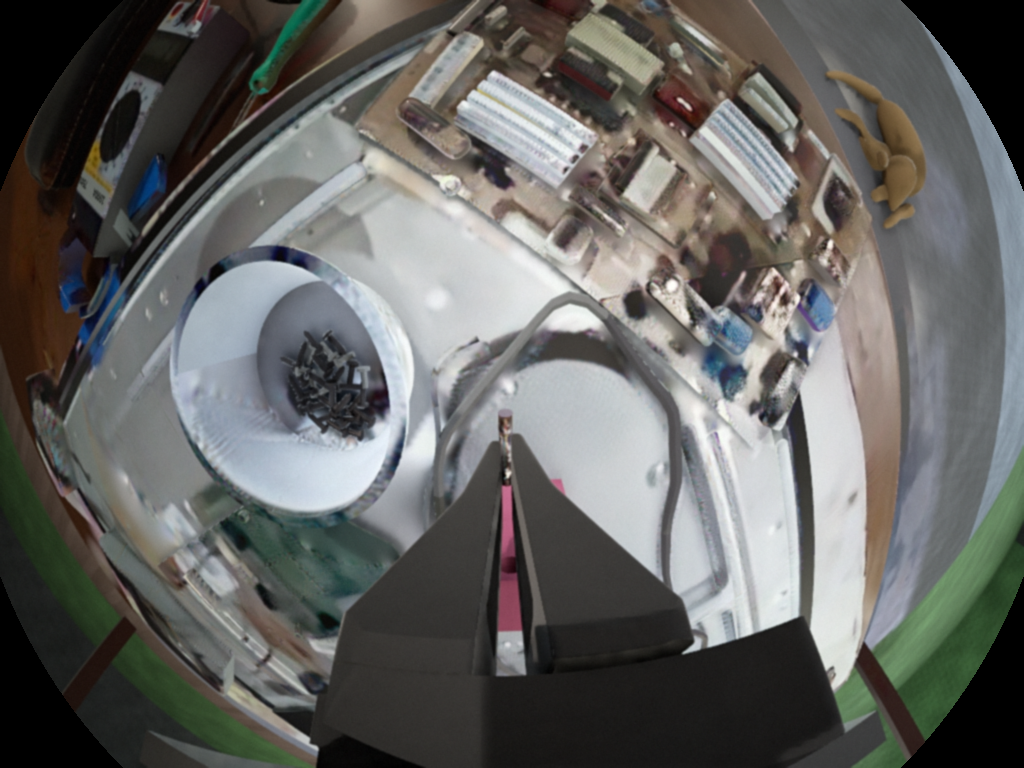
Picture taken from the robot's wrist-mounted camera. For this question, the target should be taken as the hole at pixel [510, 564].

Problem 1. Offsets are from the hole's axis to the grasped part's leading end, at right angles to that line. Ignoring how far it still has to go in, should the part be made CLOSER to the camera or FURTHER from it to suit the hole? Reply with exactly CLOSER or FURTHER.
CLOSER

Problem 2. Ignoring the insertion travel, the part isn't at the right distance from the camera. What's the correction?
Bring it closer to the camera.

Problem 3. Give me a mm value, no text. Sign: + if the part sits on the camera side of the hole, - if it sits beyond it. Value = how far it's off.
-8.0

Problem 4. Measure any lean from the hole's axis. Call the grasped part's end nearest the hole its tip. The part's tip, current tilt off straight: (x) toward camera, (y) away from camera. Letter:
y
